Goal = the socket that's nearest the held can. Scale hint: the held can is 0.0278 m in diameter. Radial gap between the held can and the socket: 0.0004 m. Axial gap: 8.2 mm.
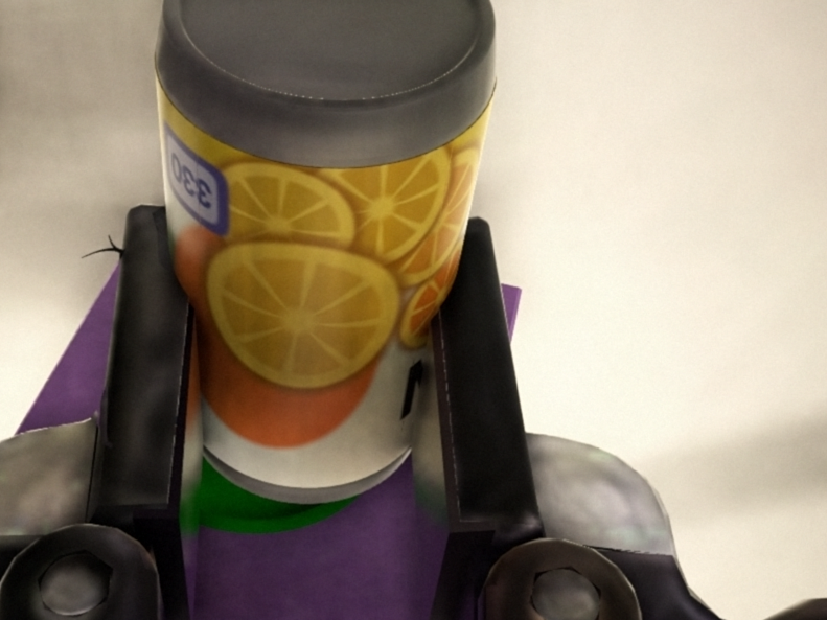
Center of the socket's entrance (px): (254, 424)
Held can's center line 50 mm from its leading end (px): (330, 14)
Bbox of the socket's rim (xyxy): [135, 341, 370, 519]
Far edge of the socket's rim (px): (261, 341)
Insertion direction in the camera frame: [-0.08, 0.67, 0.74]
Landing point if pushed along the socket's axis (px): (299, 451)
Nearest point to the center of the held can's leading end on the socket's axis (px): (256, 377)
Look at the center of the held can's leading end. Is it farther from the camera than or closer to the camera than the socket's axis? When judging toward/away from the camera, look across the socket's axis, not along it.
Closer
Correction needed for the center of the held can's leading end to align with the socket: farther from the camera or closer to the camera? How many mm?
Farther, 3.9 mm
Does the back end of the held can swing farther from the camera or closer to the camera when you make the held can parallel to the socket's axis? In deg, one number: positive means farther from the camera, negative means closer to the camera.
4
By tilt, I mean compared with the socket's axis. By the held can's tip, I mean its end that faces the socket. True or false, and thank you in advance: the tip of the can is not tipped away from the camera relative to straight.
False
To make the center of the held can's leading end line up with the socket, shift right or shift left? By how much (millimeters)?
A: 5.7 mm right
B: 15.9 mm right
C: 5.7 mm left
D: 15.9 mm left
C
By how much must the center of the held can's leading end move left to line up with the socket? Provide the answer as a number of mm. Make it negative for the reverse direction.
5.7
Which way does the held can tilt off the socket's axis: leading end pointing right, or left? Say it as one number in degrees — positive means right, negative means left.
1
